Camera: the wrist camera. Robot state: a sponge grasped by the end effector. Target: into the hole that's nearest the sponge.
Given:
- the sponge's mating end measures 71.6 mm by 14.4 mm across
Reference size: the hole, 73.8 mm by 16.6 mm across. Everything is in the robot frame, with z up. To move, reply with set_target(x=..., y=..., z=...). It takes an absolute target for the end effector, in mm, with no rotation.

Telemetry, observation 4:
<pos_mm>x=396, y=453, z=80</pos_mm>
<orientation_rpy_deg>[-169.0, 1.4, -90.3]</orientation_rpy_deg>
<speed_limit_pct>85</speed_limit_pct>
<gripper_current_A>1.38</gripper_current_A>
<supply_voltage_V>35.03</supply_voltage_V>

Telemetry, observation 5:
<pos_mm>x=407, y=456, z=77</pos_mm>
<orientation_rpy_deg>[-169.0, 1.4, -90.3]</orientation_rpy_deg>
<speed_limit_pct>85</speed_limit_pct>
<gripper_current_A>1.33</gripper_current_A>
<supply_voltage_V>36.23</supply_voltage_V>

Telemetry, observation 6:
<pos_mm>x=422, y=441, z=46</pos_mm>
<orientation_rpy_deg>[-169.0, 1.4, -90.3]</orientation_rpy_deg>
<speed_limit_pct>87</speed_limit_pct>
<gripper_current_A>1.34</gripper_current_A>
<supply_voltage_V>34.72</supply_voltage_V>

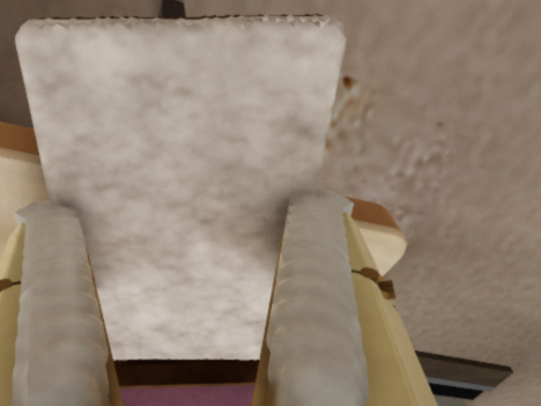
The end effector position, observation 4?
x=396, y=453, z=80

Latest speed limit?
87%

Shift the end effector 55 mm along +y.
set_target(x=422, y=496, z=46)
